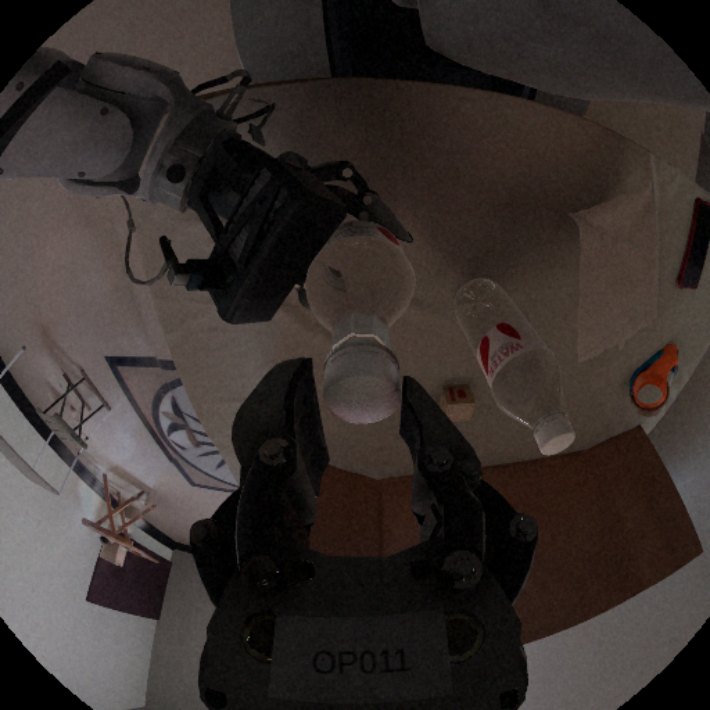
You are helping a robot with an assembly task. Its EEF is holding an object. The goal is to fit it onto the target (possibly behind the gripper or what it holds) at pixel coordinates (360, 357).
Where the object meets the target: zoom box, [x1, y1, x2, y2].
[280, 300, 420, 440]
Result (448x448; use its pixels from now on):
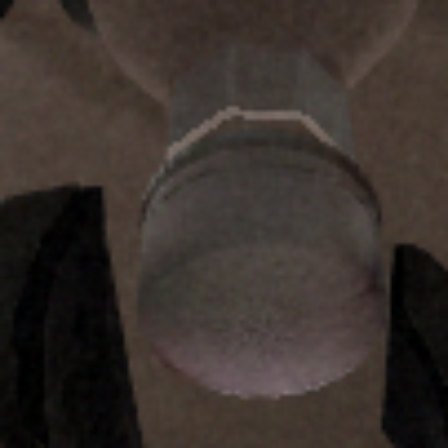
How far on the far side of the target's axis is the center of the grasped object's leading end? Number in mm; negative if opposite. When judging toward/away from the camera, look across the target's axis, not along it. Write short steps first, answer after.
Leading end at (260, 223), target at (257, 186)
Gap along the axis ≈ 2.1 mm
Pushed straight on, it lands at (260, 213)
Its miss has a component of 26.8 px farther from the camera
Scale that way ≈ 5.46 px/mm
Offset = 26.8 / 5.46 = 4.9 mm
Final answer: 4.9
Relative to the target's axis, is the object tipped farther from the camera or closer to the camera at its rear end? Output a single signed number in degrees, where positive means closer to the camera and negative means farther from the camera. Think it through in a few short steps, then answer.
If it were straight, the object would be seen about 42° from end-on
It's seen about 44° from end-on
Its rear end leans 44 - 42 = 2° farther from the camera, so its leading end points closer to the camera
Final answer: -2
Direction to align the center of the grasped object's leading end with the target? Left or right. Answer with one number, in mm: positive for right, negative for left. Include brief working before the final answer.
Leading end at (260, 223), target at (257, 186)
Gap along the axis ≈ 2.1 mm
Pushed straight on, it lands at (260, 213)
Its miss has a component of 2.8 px right
Scale that way ≈ 7.18 px/mm
Offset = 2.8 / 7.18 = 0.4 mm
Final answer: -0.4
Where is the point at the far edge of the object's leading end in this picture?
(260, 303)
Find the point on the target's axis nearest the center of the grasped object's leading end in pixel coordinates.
(257, 196)
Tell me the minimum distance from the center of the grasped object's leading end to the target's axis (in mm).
4.9 mm
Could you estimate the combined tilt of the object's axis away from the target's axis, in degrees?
2°
